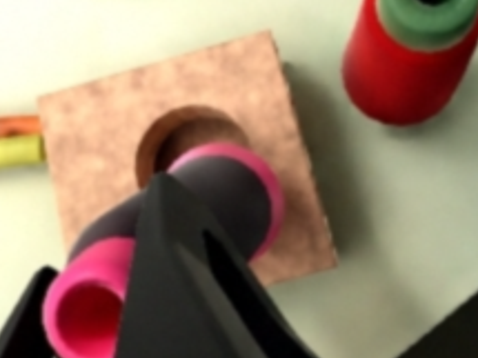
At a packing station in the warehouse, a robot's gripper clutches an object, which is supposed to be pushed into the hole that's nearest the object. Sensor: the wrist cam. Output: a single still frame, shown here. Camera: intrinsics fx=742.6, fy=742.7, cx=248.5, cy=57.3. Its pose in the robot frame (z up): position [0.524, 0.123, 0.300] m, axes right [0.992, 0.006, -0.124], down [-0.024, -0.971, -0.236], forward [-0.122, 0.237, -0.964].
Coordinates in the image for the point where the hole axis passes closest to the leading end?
[183, 157]

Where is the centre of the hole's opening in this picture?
[193, 162]

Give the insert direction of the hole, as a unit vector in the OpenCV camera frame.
[0.12, 0.24, 0.96]

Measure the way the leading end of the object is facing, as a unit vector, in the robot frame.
[0.05, 0.22, -0.98]

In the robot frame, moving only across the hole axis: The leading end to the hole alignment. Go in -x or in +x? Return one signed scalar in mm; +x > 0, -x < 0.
-12.8

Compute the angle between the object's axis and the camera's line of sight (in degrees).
16

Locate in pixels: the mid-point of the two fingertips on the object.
[119, 237]

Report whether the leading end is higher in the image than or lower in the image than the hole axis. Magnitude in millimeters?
15.1 mm lower

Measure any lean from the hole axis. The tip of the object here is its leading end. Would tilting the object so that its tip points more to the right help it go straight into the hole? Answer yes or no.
no

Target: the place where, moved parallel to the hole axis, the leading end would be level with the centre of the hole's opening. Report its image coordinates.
[229, 206]

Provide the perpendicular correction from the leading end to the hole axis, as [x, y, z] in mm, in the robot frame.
[-12.8, 15.0, 0.0]

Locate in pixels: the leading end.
[221, 204]

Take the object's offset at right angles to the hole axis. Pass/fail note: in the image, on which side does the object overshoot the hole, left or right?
Right

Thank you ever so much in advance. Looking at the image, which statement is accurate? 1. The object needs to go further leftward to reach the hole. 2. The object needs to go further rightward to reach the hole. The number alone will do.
1

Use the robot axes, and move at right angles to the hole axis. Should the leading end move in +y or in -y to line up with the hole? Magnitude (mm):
15.0 mm +y

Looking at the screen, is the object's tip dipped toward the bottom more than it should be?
No

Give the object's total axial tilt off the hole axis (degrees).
13
